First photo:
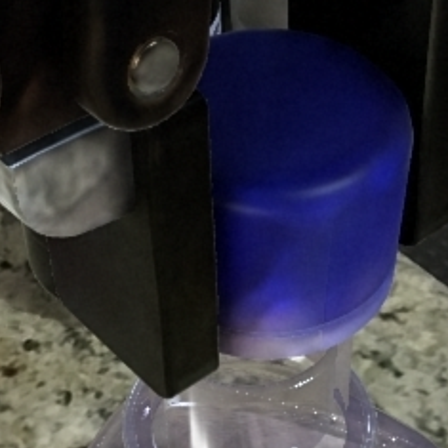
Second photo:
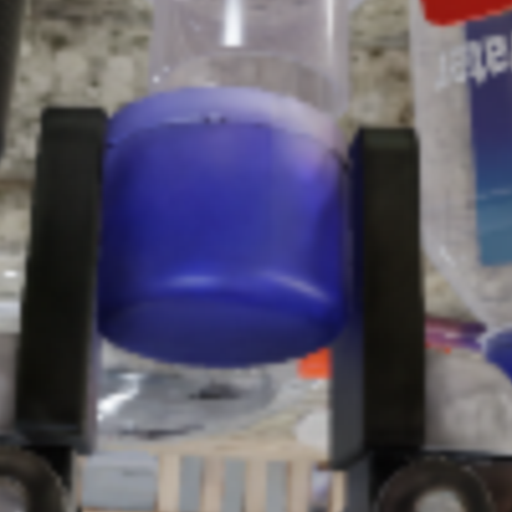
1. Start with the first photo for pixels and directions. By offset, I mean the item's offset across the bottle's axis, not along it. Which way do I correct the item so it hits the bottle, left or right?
left
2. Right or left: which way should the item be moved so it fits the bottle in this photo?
left
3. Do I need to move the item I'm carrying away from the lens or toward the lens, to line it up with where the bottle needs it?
I need to move it toward the lens.
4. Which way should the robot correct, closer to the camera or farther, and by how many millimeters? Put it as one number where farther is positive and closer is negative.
-2.5 mm
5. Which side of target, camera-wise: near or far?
Far.
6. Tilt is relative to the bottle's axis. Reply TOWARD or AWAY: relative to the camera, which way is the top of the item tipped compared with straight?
TOWARD
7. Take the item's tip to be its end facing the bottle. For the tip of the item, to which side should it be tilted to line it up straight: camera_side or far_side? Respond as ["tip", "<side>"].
["tip", "camera_side"]
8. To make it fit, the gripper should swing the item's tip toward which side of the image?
Right
